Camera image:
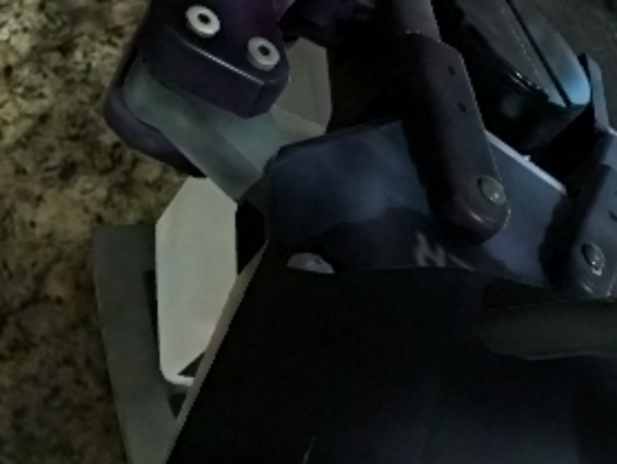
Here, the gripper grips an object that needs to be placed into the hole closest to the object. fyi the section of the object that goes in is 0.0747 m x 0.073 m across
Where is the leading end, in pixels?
(236, 310)

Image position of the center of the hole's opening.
(237, 325)

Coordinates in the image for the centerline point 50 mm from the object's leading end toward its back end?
(296, 255)

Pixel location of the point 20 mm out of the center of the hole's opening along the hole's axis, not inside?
(246, 313)

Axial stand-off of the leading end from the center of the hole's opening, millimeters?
Unclear from this far: about 8 to 38 mm. A closer look would settle it.

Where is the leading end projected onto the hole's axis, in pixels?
(244, 317)

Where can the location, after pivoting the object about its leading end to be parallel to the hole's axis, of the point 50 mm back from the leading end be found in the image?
(264, 272)

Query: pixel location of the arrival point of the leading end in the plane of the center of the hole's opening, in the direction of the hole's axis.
(230, 319)

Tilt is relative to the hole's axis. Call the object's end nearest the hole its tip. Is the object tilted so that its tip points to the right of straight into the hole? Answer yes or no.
no

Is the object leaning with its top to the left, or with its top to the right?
Top to the right

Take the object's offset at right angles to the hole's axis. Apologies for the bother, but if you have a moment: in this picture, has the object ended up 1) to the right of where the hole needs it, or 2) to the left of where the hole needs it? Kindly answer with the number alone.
2

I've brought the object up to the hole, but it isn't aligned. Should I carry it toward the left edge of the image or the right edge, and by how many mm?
The right edge, 3.6 mm

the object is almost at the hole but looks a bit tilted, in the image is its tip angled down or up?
its tip is angled down.

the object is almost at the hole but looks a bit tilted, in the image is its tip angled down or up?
its tip is angled down.

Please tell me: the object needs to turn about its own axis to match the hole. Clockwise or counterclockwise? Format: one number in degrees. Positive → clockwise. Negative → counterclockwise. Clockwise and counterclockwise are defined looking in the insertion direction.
-11

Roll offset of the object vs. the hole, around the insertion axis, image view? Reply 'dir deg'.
cw 11
